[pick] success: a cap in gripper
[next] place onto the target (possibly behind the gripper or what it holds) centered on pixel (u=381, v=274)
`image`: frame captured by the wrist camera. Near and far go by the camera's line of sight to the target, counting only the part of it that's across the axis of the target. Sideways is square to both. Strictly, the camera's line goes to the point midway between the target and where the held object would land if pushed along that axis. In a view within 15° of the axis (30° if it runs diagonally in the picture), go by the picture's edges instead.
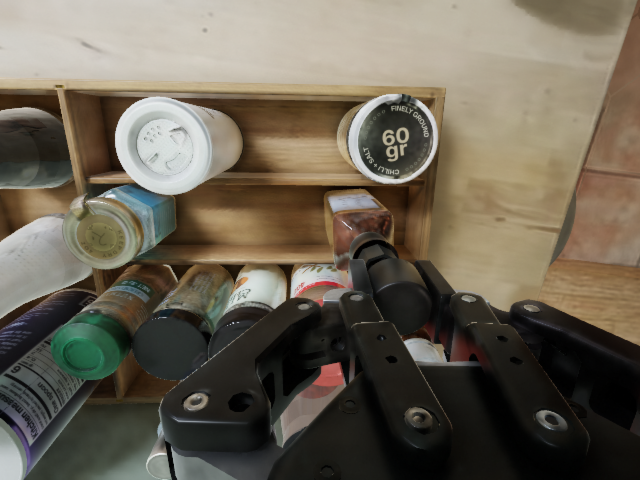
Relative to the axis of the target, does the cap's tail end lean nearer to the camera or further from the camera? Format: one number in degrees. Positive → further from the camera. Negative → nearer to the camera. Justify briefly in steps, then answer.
If it were straight, the cap would be seen about 28° from end-on
It's seen about 34° from end-on
Its tail end leans 34 - 28 = 6° further from the camera, so its leading end points nearer to the camera
Final answer: +6
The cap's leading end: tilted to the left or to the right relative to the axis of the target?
right
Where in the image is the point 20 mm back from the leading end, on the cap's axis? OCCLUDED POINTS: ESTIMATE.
(400, 310)
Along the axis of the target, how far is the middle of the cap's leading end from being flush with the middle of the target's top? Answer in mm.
15.5 mm
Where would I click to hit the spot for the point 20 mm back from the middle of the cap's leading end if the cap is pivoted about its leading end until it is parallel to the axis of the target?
(403, 304)
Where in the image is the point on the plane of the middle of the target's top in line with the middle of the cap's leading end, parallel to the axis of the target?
(383, 270)
